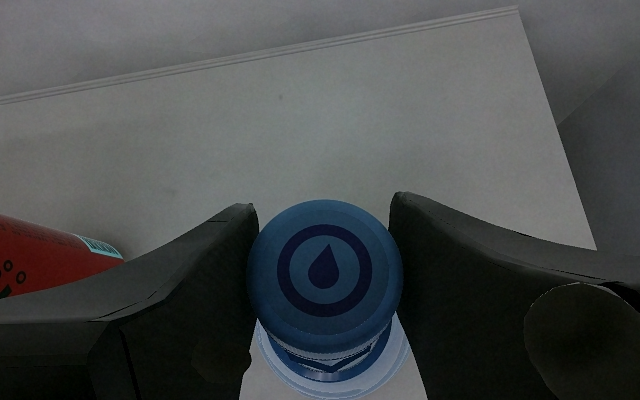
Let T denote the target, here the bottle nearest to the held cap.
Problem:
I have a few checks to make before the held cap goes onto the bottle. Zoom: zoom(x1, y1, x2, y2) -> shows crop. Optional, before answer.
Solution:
zoom(220, 120, 500, 400)
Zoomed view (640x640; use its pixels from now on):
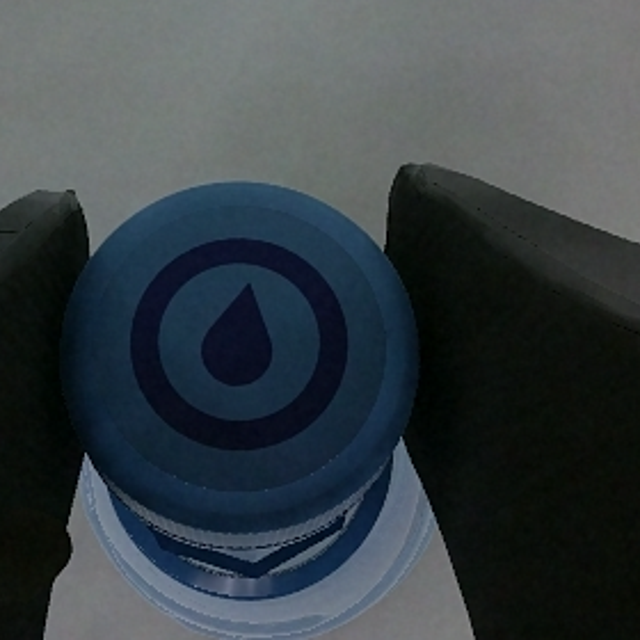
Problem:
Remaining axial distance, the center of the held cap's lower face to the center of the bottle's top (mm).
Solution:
Unclear when looking along the axis: probably 4 to 15 mm. A side view would settle it.
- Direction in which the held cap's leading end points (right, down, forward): [0.01, 0.43, 0.90]
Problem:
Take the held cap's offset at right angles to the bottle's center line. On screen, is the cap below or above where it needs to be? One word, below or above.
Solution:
above
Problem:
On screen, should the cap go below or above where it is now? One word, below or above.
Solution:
below
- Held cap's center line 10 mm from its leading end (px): (238, 350)
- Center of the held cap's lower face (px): (238, 378)
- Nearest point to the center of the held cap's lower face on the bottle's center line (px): (235, 444)
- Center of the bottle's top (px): (240, 444)
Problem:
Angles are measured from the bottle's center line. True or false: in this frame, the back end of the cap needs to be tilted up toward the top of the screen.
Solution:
False
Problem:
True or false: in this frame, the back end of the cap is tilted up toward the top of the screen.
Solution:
True
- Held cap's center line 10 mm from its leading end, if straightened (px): (231, 371)
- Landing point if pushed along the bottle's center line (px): (242, 381)
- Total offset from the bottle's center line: 6.1 mm
